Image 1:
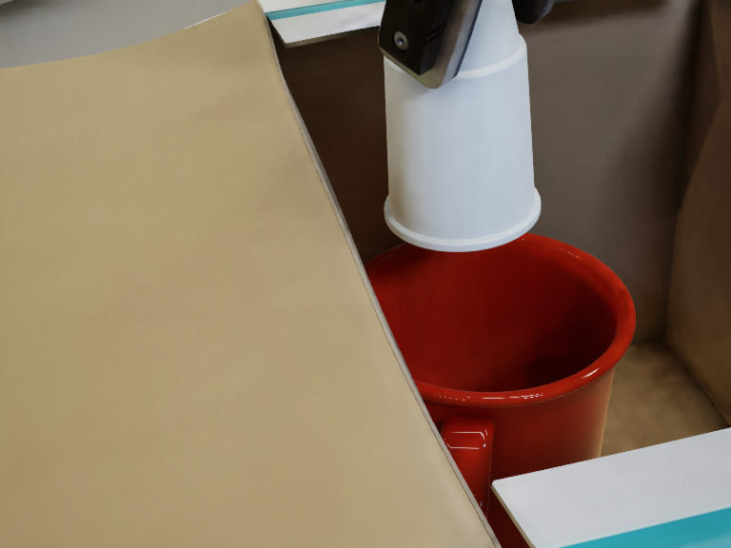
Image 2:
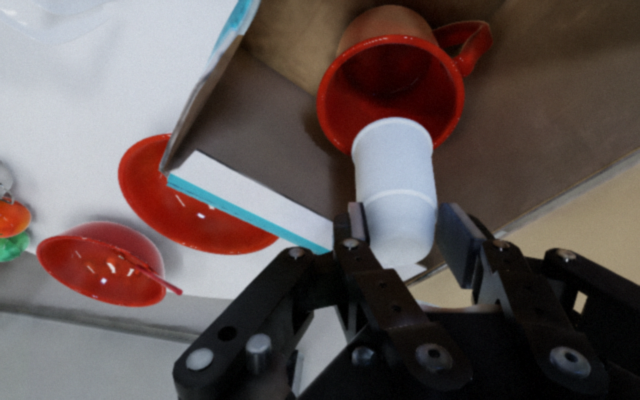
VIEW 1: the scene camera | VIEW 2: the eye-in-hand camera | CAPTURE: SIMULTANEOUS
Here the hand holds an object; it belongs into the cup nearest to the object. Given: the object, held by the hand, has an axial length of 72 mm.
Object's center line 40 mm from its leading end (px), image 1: [456, 88]
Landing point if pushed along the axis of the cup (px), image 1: [462, 299]
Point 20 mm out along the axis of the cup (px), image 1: [485, 249]
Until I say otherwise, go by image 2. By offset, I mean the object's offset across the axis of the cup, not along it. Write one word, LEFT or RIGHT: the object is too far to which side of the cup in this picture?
RIGHT
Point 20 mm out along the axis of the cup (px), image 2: [388, 128]
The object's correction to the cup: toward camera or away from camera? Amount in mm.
Toward camera, 7.2 mm.
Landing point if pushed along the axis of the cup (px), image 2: [389, 119]
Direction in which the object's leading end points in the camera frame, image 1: [0.08, 0.83, 0.56]
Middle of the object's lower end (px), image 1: [462, 213]
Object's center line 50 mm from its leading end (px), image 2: [396, 214]
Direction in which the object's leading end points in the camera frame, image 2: [0.08, -0.73, 0.68]
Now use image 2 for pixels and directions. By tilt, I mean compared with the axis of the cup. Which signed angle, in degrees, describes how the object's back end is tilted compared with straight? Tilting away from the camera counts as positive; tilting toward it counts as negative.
+2°
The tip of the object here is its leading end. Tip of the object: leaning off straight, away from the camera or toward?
Toward
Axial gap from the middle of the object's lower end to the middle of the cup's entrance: 30.9 mm
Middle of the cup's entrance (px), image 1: [484, 304]
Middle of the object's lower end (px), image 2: [391, 149]
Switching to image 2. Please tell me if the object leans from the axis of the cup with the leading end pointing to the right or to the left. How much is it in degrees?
Left, 1°
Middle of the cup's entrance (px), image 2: [388, 109]
